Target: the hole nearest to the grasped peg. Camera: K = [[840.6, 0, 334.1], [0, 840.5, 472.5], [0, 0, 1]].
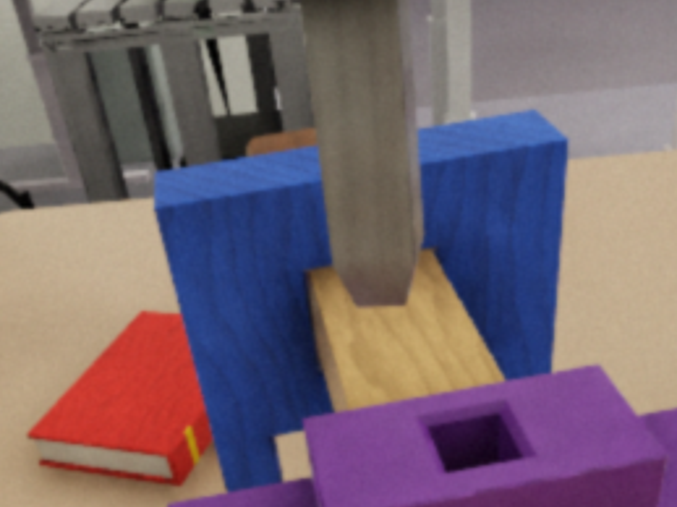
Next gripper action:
Swing the grasped peg's top 7.1° nearer to the camera, pivoting on its lower end. Twist it 18.8° anticlockwise, as seen from its top. Shift the grasped peg 9 mm to the right and 3 mm nearer to the camera. Then push it straight in.
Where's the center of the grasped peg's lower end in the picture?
(384, 298)
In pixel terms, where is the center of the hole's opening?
(474, 435)
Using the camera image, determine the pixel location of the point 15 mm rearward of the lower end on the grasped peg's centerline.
(369, 143)
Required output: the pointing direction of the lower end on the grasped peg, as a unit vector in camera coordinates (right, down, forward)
[0.12, 0.83, 0.55]
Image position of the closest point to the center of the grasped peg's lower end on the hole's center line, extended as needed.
(474, 306)
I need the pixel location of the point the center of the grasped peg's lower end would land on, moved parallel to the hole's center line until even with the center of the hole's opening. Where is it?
(393, 424)
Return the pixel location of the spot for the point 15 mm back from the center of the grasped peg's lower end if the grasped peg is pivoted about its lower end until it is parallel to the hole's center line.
(372, 148)
